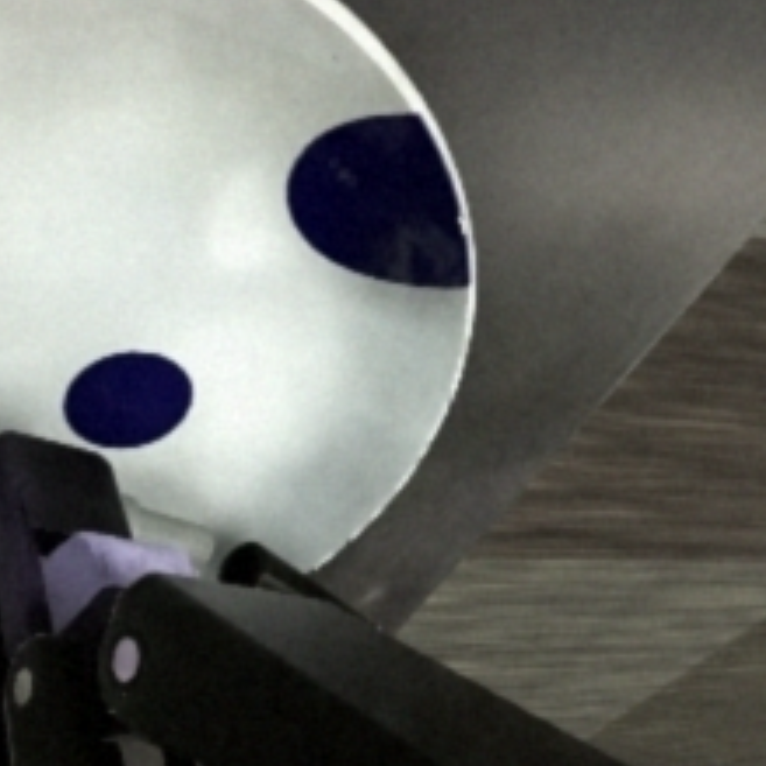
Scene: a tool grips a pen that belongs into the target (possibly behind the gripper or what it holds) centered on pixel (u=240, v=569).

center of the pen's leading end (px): [199, 546]
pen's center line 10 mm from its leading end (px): [158, 535]
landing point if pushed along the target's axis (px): [222, 562]
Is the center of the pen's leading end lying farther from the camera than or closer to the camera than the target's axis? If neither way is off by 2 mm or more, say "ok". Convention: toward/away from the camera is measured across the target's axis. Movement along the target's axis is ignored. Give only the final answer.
farther
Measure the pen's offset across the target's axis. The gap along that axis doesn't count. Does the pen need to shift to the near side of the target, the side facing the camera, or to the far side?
near
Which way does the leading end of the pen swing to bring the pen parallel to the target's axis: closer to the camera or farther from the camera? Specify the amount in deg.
5° closer
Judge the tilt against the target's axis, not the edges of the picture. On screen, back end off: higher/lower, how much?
Lower, 15°
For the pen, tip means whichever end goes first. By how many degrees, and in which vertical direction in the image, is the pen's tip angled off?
15° up
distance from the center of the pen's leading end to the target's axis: 6 mm
